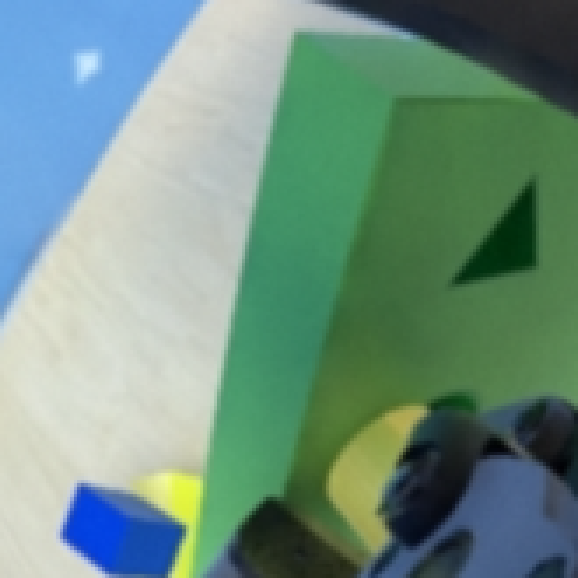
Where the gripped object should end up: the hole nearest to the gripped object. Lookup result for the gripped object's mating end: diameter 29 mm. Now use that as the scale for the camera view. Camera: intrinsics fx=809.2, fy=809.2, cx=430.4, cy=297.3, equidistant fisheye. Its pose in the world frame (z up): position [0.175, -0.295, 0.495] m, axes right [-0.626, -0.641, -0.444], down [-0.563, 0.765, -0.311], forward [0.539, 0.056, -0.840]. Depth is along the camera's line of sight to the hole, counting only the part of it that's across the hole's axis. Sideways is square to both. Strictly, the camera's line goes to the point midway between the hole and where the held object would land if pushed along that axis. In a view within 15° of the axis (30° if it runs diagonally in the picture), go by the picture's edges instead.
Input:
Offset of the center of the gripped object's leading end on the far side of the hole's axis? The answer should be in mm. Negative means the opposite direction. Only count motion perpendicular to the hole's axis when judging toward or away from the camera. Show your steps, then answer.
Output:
Leading end at (382, 458), hole at (426, 445)
Gap along the axis ≈ 0.7 mm
Pushed straight in, it lands at (380, 456)
Its miss has a component of 23.6 px closer to the camera
Scale that way ≈ 2.02 px/mm
Offset = 23.6 / 2.02 = 11.7 mm
Final answer: -11.7

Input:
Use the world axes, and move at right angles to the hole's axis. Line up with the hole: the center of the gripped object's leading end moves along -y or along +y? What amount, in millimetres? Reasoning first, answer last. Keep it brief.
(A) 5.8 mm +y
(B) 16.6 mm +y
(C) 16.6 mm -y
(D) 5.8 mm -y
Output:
Move right ≈ 8.9 mm, along [0.00, -0.97, -0.24]
Move farther from the camera ≈ 11.6 mm, along [0.00, 0.24, -0.97]
y: 8.9 × -0.97 + 11.6 × 0.24 = -5.8 mm
Final answer: D

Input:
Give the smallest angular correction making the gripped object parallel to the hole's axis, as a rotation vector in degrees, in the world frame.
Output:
[0, -1, 0]

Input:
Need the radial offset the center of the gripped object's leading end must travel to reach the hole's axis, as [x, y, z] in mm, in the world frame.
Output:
[0.0, -5.8, -13.5]

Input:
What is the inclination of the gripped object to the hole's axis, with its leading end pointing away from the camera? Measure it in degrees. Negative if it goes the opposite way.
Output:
1
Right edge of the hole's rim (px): (475, 400)
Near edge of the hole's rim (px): (406, 422)
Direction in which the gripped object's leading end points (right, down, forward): [-0.62, -0.55, 0.56]
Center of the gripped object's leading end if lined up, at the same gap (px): (428, 447)
